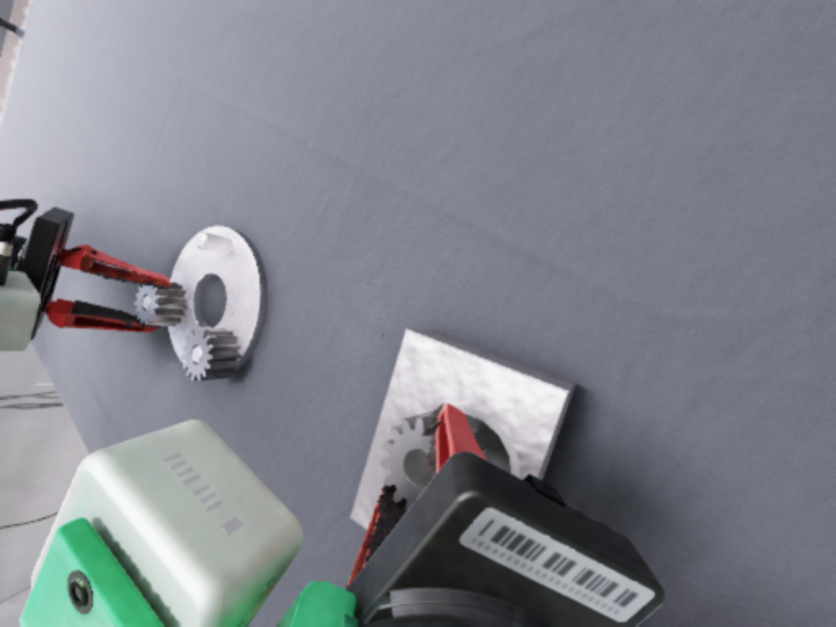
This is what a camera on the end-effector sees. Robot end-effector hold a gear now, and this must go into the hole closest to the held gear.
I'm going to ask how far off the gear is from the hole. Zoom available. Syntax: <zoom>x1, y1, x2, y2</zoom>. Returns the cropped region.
<zoom>370, 320, 600, 550</zoom>
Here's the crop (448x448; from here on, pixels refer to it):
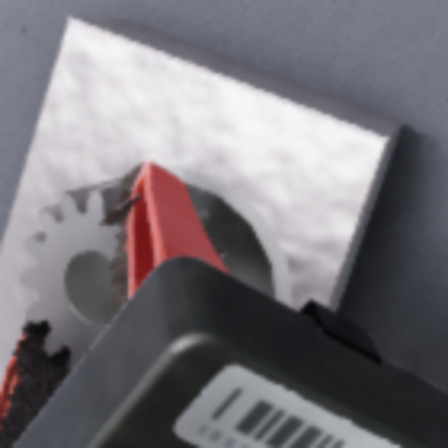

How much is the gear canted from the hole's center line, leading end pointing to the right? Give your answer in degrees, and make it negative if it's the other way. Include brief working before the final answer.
Leading end at (149, 260)
20 mm back along its center line: (106, 281)
If it were straight, that would be at (113, 285)
The difference has a component of 7.7 px to the left
At about 4.05 px/mm, that's 7.7 / 4.05 = 1.9 mm
Its back end leans asin(1.9 / 20) = 5° that way, so its leading end points to the right
Answer: 5

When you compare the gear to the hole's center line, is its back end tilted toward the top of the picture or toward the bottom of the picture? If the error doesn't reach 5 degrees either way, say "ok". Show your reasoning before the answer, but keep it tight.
Leading end at (149, 260)
20 mm back along its center line: (106, 281)
If it were straight, that would be at (113, 285)
The difference has a component of 3.0 px toward the top of the picture
At about 4.52 px/mm, that's 3.0 / 4.52 = 0.7 mm
Its back end leans asin(0.7 / 20) = 2° that way, so its leading end points toward the bottom of the picture
Answer: ok

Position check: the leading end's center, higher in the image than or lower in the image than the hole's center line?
higher
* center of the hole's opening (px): (178, 279)
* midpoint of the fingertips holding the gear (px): (114, 256)
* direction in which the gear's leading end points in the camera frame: [0.55, 0.08, 0.83]
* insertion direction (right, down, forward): [0.47, 0.05, 0.88]
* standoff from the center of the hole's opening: 3.0 mm
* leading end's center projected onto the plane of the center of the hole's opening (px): (153, 256)
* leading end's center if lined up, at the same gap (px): (174, 283)
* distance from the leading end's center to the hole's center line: 8.0 mm
